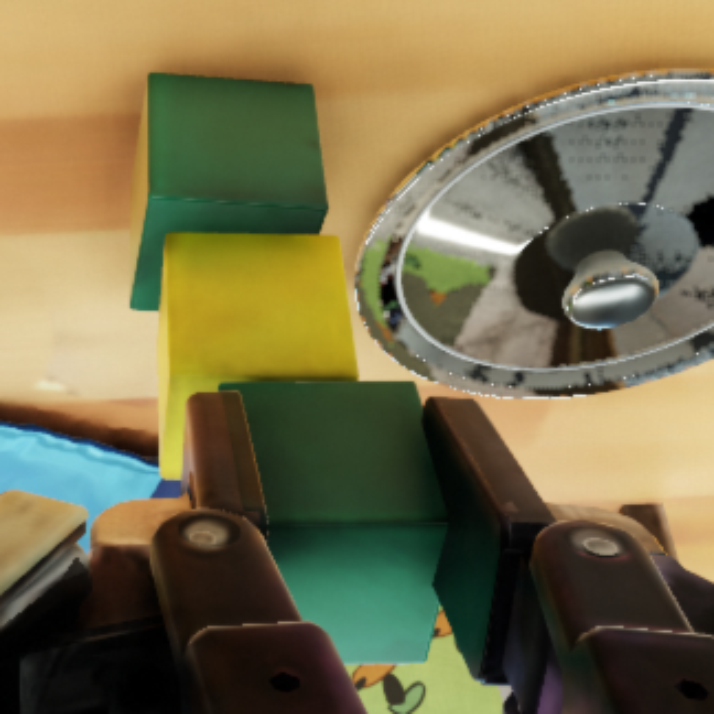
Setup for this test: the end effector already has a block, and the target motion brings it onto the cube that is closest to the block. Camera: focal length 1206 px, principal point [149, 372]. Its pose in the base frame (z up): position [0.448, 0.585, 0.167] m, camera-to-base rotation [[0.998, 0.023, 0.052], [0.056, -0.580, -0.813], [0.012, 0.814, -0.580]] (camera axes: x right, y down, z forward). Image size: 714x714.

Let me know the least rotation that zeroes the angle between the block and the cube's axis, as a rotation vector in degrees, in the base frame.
[16, 0, 0]
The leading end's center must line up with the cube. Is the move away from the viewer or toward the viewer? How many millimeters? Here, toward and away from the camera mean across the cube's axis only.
3.1 mm away
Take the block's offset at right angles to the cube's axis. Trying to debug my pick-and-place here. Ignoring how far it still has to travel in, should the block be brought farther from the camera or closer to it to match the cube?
Farther
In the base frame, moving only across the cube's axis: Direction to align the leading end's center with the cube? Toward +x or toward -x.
-x
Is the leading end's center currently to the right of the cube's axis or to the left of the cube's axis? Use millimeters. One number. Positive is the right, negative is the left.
8.0
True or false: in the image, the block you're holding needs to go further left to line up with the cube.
True
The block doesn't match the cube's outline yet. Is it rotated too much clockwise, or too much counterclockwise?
It's rotated too much counterclockwise.
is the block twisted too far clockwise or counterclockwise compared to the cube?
counterclockwise
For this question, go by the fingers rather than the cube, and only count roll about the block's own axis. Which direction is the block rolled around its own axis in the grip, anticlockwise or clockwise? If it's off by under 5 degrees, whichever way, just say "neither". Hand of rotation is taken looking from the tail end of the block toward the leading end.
neither
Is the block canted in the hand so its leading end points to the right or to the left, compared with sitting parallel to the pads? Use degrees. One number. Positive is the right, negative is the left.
-1
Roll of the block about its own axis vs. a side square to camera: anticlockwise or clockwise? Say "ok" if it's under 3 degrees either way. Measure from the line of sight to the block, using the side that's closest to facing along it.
clockwise
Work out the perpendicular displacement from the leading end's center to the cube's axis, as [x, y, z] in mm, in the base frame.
[-7.3, -4.6, 0.0]
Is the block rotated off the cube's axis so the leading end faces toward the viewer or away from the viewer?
away
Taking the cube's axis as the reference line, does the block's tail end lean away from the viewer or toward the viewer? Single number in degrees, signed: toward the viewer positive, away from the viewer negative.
16
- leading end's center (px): [308, 452]
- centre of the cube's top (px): [254, 433]
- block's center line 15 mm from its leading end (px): [321, 523]
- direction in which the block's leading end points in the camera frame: [-0.03, -0.62, 0.78]
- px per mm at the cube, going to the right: 6.3
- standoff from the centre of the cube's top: 6.3 mm
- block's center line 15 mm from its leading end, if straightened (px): [317, 540]
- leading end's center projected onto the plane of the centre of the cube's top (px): [304, 418]
